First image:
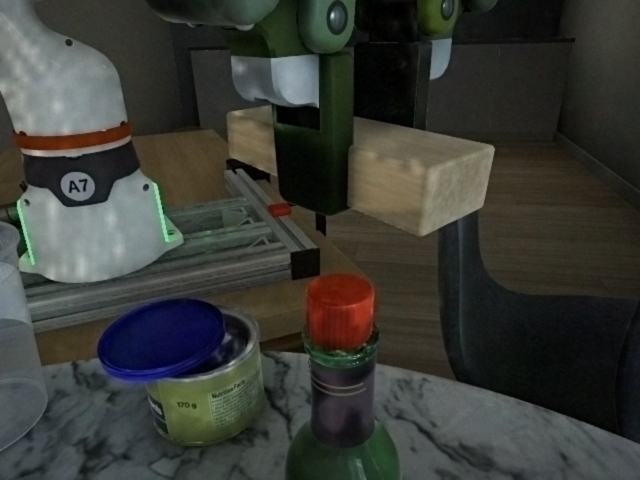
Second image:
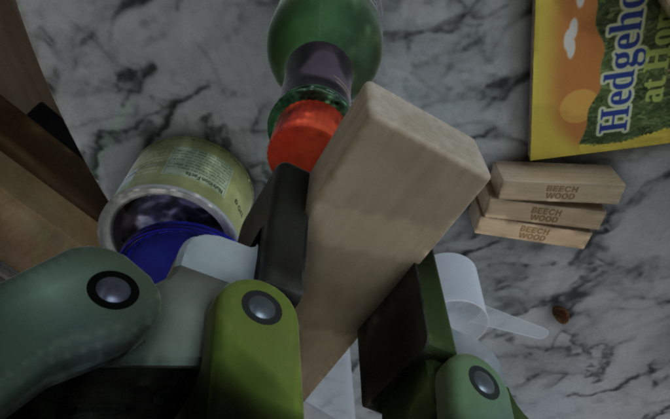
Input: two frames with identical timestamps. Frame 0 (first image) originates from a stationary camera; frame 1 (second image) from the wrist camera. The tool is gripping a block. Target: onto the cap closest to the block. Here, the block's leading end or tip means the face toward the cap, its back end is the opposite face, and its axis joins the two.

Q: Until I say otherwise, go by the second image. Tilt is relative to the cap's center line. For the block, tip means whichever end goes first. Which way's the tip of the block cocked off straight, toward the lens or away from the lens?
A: Away
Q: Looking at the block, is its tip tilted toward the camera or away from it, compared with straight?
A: away
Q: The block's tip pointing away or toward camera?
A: away
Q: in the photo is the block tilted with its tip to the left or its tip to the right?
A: left
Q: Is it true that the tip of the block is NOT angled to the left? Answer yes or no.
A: no
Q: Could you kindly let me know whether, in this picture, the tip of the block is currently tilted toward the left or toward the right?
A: The tip is tilted toward the left.
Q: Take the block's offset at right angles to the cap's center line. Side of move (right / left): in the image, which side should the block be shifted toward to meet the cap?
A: Left
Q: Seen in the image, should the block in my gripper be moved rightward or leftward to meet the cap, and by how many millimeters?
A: Leftward, 7.7 mm
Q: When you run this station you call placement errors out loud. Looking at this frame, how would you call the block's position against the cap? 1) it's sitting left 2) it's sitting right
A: 2
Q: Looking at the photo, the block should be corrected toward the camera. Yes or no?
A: No
